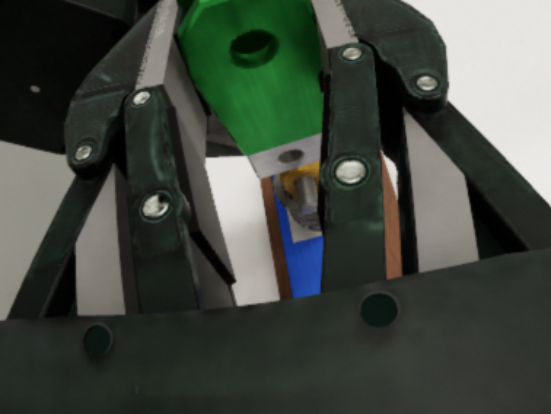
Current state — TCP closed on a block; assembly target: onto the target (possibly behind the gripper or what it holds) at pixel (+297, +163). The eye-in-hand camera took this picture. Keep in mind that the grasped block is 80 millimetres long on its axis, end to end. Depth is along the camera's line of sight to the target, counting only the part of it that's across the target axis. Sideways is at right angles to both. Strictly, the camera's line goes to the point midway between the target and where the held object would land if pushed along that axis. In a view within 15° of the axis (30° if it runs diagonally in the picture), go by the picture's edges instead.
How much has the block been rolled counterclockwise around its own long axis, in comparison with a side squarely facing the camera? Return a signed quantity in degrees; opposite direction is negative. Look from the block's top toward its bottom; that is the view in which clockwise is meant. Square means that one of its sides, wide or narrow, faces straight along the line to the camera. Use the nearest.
-1
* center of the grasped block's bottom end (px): (287, 146)
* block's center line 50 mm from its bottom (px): (256, 54)
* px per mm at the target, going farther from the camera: 2.3
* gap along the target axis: 14.8 mm
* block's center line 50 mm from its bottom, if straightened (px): (240, 60)
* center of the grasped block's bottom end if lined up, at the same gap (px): (288, 146)
